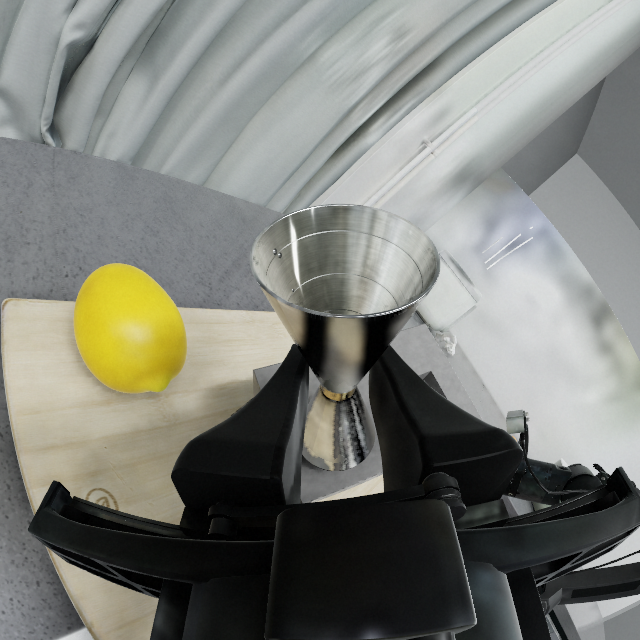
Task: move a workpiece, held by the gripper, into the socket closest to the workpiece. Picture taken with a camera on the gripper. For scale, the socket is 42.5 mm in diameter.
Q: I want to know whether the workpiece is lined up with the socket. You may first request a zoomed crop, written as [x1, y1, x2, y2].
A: [250, 200, 590, 540]
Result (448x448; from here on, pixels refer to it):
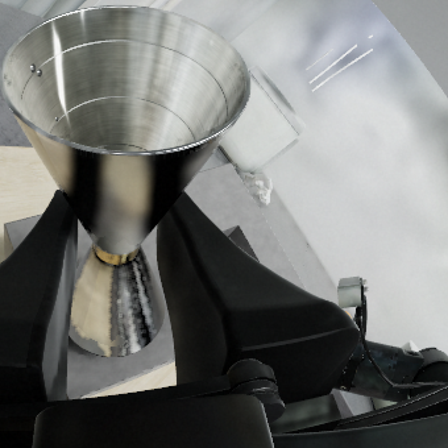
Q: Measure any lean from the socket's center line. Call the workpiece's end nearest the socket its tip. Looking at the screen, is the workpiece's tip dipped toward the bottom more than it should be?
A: Yes
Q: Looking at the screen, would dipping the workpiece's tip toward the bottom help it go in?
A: No
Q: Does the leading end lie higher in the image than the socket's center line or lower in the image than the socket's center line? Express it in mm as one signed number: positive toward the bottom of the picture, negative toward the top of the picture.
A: 1.8
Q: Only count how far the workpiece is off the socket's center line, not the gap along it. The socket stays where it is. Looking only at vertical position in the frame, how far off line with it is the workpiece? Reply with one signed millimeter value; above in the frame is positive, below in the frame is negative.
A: -1.8 mm
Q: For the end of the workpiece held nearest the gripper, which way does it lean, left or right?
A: left
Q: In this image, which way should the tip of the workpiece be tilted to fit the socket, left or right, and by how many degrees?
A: Left, 10 degrees
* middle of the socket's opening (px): [110, 307]
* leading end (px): [112, 307]
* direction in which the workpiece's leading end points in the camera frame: [0.02, 0.67, 0.74]
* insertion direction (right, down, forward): [-0.16, 0.59, 0.79]
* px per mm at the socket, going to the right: 2.4
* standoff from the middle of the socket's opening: 5.8 mm
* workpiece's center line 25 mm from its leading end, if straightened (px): [127, 286]
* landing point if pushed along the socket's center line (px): [109, 311]
